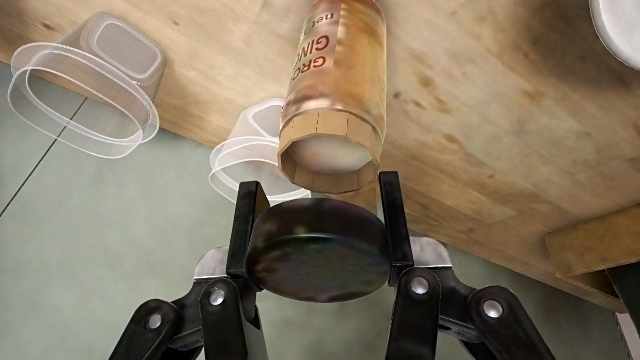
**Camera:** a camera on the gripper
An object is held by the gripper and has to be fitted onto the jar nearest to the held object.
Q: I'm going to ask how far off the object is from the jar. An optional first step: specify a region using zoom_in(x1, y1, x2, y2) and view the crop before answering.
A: zoom_in(230, 80, 450, 300)
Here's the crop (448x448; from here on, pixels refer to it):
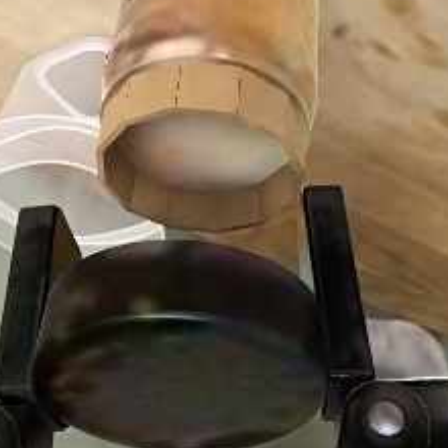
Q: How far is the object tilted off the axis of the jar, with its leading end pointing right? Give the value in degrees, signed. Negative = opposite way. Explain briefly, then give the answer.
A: Leading end at (183, 320)
10 mm back along its center line: (181, 372)
If it were straight, that would be at (177, 374)
The difference has a component of 3.3 px right
At about 5.95 px/mm, that's 3.3 / 5.95 = 0.6 mm
Its tail end leans asin(0.6 / 10) = 3° that way, so its leading end points left
Final answer: -3
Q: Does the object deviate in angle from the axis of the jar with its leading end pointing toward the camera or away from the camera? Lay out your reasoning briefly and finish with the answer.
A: If it were straight, the object would be seen about 66° from end-on
It's seen about 59° from end-on
Its tail end leans 66 - 59 = 7° toward the camera, so its leading end points away from the camera
Final answer: away
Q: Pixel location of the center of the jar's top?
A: (199, 177)
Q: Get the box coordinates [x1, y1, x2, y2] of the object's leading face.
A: [46, 237, 321, 382]
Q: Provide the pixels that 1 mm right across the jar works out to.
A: 5.0
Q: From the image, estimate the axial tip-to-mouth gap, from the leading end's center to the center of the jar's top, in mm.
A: 31.0 mm
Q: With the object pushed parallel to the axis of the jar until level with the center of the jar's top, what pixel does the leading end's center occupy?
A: (198, 178)
